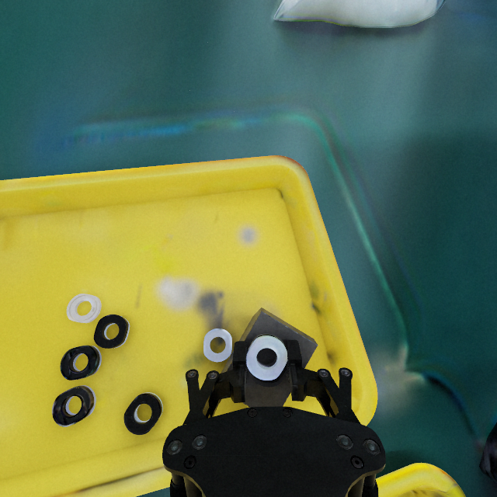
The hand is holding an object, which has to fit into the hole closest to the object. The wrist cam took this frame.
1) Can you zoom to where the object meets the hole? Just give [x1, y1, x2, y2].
[200, 300, 320, 420]
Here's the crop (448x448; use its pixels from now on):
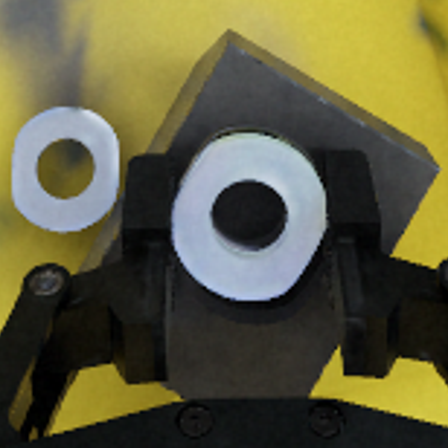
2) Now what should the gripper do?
Move the object 8.5 mm away from the camera. Then guide it straight in.
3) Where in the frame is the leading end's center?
(247, 200)
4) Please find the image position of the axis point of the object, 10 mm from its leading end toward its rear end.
(249, 220)
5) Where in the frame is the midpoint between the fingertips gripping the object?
(247, 202)
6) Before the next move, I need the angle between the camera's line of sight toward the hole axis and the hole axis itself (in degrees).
20°
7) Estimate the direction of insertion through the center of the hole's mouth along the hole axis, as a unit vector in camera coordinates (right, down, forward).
[0.05, 0.06, 1.00]
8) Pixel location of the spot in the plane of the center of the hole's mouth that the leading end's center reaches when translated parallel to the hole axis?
(247, 192)
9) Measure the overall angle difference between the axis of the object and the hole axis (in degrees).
1°
